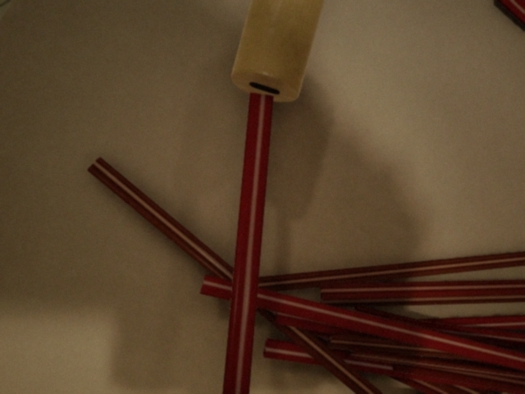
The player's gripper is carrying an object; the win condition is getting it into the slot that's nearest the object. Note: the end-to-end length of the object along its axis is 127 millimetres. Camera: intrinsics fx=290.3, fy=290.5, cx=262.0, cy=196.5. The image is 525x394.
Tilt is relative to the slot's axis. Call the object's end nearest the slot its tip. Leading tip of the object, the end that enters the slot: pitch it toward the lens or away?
Toward the lens

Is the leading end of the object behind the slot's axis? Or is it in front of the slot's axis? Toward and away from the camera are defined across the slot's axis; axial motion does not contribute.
in front

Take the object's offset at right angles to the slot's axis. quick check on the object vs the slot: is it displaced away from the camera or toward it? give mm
toward the camera, 3.7 mm

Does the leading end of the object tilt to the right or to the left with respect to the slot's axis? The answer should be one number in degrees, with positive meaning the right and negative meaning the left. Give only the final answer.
-10

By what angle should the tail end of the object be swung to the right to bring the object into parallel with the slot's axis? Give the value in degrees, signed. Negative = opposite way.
-10

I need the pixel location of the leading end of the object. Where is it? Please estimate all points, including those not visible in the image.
(261, 95)

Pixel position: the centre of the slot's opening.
(264, 88)

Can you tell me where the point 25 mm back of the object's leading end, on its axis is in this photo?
(253, 194)

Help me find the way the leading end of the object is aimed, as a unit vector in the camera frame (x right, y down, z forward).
[0.08, -0.99, 0.10]

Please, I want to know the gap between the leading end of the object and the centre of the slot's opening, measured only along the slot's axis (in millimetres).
3.1 mm

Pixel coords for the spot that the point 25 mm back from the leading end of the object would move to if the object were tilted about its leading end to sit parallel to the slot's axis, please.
(235, 191)

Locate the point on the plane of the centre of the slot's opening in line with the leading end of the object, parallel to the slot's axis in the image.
(264, 83)
